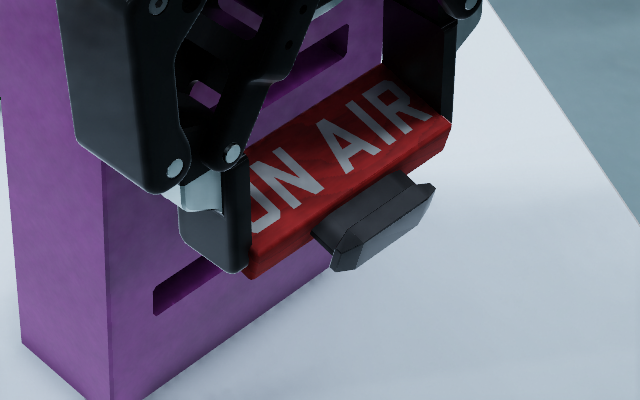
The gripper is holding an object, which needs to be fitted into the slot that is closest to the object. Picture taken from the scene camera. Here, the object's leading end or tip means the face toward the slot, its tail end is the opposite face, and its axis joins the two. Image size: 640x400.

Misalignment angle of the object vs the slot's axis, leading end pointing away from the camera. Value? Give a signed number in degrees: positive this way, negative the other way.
-8
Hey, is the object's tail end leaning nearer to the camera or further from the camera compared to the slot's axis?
Further
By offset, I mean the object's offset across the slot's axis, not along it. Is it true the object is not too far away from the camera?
Yes
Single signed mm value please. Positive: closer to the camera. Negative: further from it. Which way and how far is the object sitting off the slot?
5
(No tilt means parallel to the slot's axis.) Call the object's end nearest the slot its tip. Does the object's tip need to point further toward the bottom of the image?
Yes
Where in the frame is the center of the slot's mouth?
[253, 98]
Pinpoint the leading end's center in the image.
[283, 133]
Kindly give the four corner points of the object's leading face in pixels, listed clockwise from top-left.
[184, 184], [383, 58], [374, 86], [178, 212]
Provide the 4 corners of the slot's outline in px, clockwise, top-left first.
[150, 145], [349, 21], [346, 56], [151, 179]
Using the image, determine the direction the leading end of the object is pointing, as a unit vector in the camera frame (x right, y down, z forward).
[-0.68, -0.65, 0.33]
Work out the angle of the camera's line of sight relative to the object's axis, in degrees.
68°
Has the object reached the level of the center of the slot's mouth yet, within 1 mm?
No
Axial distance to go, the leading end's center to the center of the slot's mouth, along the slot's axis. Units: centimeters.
1.7 cm
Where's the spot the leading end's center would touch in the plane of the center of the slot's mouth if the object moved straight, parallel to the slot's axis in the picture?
[239, 101]
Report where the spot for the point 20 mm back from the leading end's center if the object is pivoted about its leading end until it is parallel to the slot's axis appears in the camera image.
[337, 172]
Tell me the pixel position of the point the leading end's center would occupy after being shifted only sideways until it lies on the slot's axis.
[296, 129]
